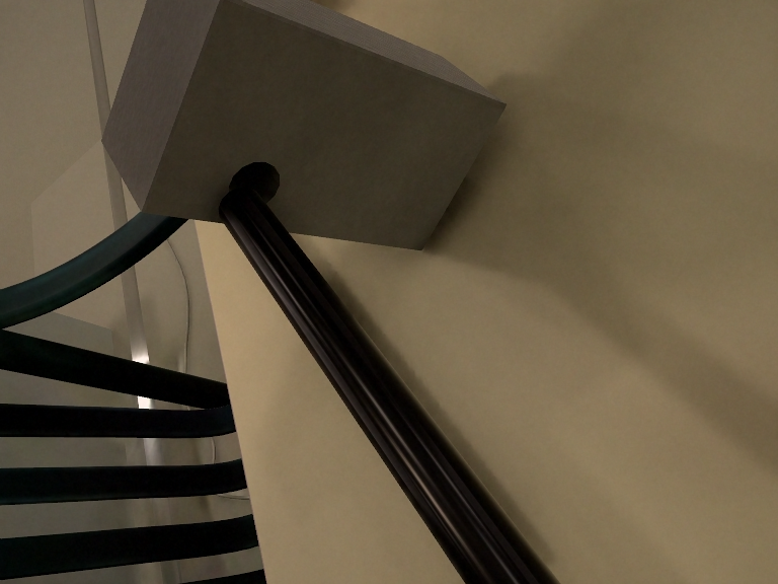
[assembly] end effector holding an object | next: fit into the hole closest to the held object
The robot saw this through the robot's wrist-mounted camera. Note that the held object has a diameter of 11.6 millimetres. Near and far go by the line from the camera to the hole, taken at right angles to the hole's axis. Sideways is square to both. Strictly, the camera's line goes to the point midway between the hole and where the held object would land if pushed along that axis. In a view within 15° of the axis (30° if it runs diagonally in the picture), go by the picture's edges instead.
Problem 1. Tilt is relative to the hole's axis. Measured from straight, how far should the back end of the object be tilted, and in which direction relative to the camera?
4.3°, away from the camera
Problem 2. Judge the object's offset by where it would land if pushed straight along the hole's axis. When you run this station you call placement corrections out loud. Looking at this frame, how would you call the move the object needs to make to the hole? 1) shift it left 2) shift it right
2
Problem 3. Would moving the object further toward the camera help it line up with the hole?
Yes
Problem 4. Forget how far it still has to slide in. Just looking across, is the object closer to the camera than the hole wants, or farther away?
farther away
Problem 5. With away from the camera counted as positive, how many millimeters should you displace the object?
-2 mm
